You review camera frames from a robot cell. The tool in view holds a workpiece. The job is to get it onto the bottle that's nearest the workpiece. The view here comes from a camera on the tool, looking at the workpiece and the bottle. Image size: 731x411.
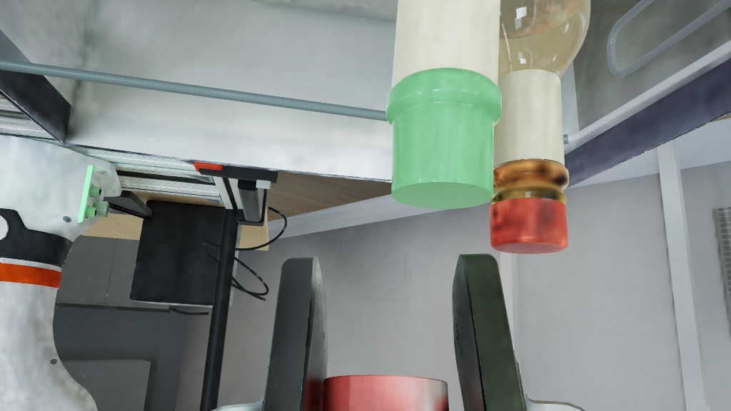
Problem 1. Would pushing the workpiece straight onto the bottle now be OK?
No. Tilt the workpiece's back end 2° left and 11° to the far side, pivoting on its leading end. Shift the workpiece 10.6 mm right and 2.0 mm to the near side. Then slide it straight on.
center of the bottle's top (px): [441, 197]
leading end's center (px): [385, 381]
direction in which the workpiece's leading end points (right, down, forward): [0.03, -0.90, 0.43]

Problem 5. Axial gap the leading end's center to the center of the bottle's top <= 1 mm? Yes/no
no
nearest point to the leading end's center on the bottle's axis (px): [439, 386]
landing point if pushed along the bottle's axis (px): [391, 198]
